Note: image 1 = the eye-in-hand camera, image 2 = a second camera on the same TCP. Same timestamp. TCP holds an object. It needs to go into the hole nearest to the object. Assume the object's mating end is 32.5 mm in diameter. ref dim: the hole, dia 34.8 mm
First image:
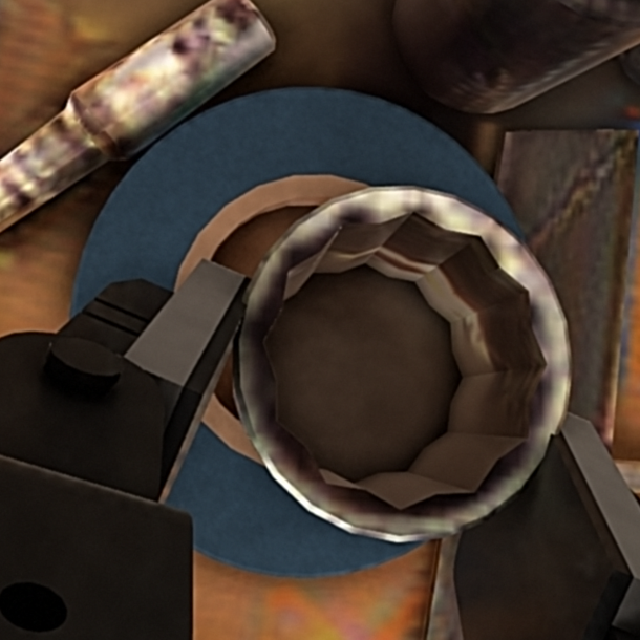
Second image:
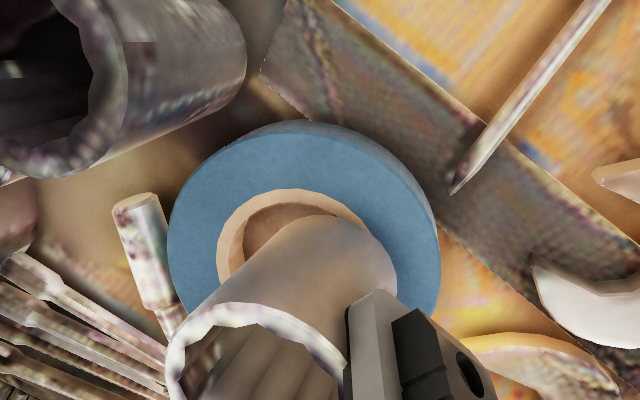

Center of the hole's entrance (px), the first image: [317, 319]
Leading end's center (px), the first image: [349, 372]
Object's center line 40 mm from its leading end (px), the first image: [406, 353]
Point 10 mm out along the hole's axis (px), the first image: [330, 319]
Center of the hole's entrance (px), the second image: [297, 270]
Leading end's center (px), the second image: [327, 279]
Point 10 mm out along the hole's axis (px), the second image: [287, 290]
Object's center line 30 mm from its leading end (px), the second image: [282, 360]
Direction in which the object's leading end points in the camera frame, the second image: [0.28, -0.32, 0.91]
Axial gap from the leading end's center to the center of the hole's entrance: 3.8 mm
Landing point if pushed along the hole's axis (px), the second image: [330, 272]
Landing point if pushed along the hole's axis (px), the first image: [344, 371]
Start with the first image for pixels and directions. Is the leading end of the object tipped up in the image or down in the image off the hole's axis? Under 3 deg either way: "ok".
Down
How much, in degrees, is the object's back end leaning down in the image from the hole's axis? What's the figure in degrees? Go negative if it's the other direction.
-6
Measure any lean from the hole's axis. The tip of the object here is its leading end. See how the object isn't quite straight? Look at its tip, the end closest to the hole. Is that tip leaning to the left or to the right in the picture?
Right
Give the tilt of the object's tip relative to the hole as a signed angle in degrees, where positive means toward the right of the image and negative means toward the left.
+3°
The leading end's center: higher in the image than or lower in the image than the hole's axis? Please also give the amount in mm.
Lower, 7.2 mm
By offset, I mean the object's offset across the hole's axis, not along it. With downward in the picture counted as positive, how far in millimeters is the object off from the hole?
+7.2 mm
